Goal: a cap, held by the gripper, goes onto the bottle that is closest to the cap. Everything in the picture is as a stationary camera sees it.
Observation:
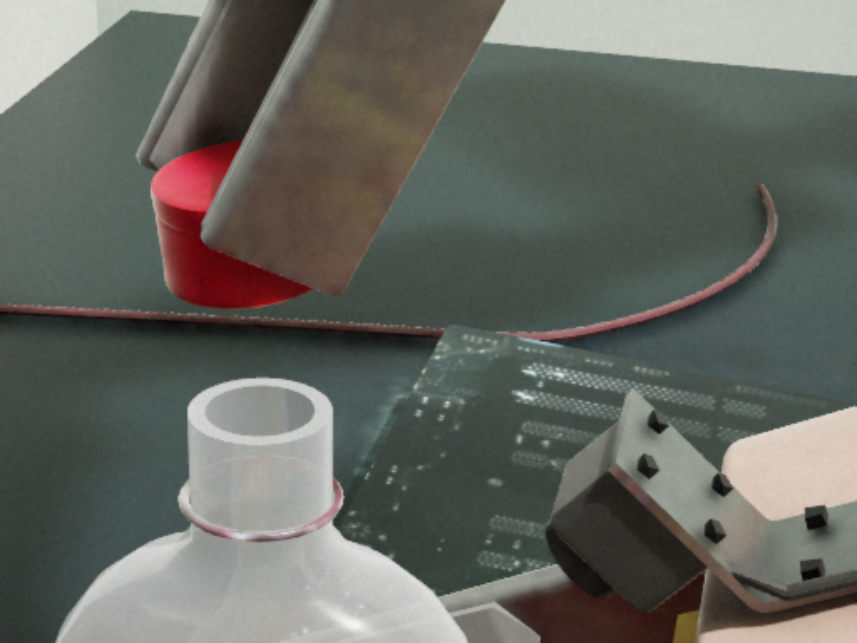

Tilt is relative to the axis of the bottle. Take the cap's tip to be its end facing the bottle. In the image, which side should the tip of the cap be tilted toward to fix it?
Left

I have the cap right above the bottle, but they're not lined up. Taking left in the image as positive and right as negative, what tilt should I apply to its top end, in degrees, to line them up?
-7°

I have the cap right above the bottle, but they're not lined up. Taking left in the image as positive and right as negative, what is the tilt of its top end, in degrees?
7°

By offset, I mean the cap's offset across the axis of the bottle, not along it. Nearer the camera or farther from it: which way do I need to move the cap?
Nearer the camera.

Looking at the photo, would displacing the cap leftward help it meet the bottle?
No

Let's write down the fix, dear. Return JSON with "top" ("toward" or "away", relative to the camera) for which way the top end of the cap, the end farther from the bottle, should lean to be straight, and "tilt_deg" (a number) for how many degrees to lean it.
{"top": "away", "tilt_deg": 2}

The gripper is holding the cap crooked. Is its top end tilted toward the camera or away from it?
toward

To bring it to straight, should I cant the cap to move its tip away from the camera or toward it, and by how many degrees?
Tip toward the camera, 2°
